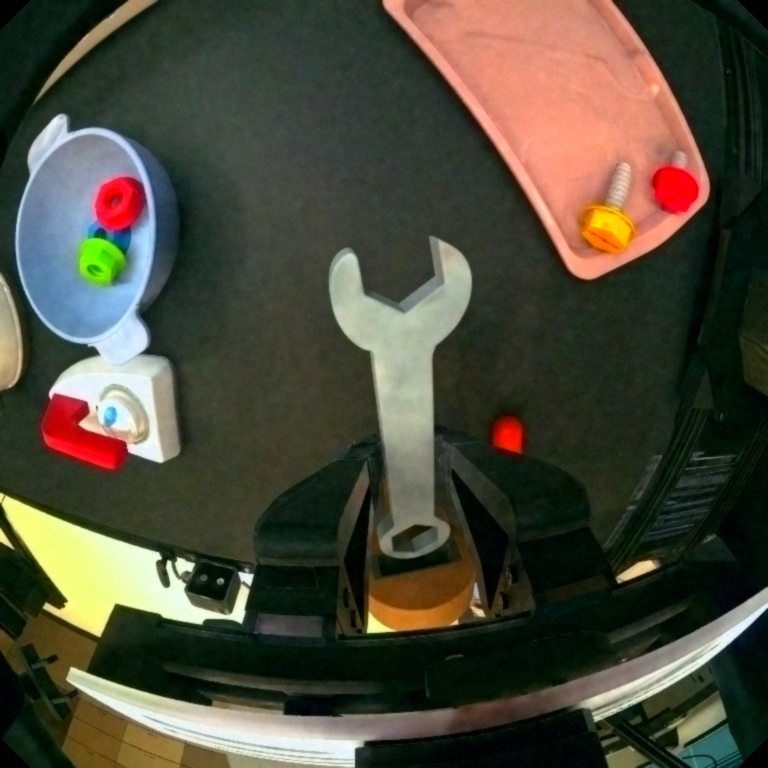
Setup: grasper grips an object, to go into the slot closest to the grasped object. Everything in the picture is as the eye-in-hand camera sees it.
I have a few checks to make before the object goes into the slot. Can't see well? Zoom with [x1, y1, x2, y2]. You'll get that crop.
[230, 290, 540, 600]
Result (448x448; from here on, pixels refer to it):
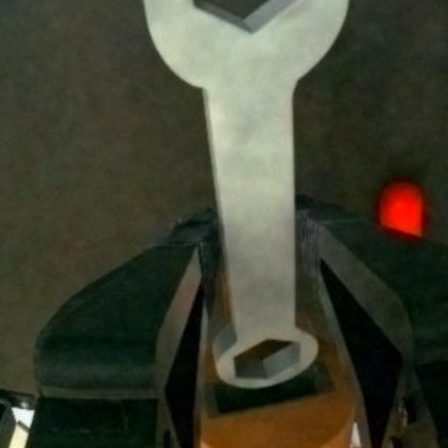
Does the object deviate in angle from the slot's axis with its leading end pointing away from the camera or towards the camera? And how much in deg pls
8° away
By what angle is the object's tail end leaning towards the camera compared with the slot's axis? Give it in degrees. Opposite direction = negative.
8
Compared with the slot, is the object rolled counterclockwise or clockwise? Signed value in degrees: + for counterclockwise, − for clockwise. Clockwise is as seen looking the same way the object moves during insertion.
1
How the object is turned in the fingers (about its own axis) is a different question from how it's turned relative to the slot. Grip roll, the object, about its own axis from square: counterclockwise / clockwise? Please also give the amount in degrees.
8° counterclockwise
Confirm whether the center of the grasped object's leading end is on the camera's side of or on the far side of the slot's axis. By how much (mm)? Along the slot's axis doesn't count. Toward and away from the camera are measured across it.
4 mm to the far side
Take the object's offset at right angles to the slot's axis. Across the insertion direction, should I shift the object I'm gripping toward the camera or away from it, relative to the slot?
I should shift it toward the camera.
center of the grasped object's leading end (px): x=267, y=375
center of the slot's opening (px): x=268, y=389
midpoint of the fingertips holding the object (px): x=254, y=213
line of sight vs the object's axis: 30°
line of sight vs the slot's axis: 37°
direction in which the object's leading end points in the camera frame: [0.10, 0.84, 0.54]
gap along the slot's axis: 3 mm
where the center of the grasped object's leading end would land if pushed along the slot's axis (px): x=267, y=380
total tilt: 8°
